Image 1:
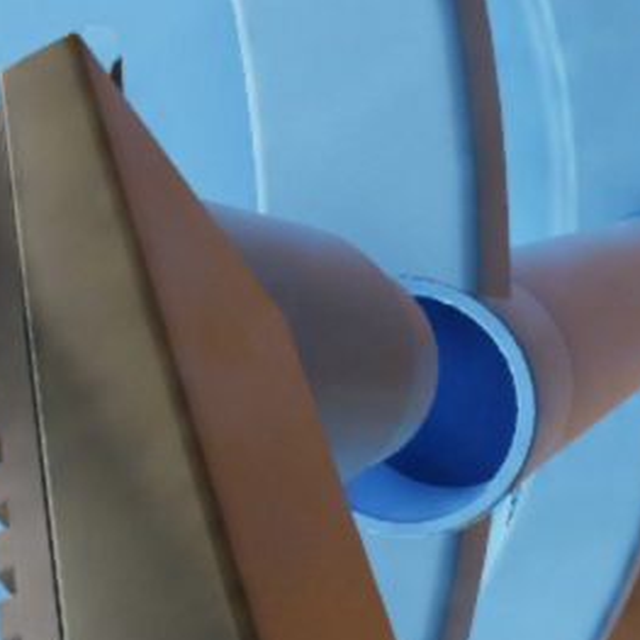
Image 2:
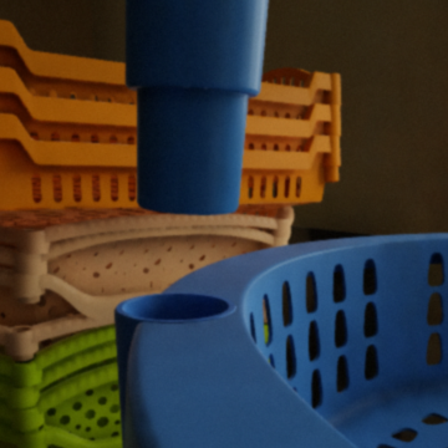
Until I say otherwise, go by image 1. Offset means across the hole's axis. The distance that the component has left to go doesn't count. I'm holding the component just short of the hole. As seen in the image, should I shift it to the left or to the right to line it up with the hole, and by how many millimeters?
To the right, 2.4 mm

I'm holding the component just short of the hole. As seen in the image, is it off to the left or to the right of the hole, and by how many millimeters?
To the left, 2.4 mm

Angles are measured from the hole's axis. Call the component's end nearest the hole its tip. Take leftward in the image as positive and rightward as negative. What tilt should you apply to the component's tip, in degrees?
3°

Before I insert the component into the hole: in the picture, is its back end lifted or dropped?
Lifted

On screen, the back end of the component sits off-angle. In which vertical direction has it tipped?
Up

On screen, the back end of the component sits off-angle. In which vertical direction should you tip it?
Down

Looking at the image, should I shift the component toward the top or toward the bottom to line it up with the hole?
Shift it toward the bottom of the image.

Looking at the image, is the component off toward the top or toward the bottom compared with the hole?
It's off toward the top of the image.
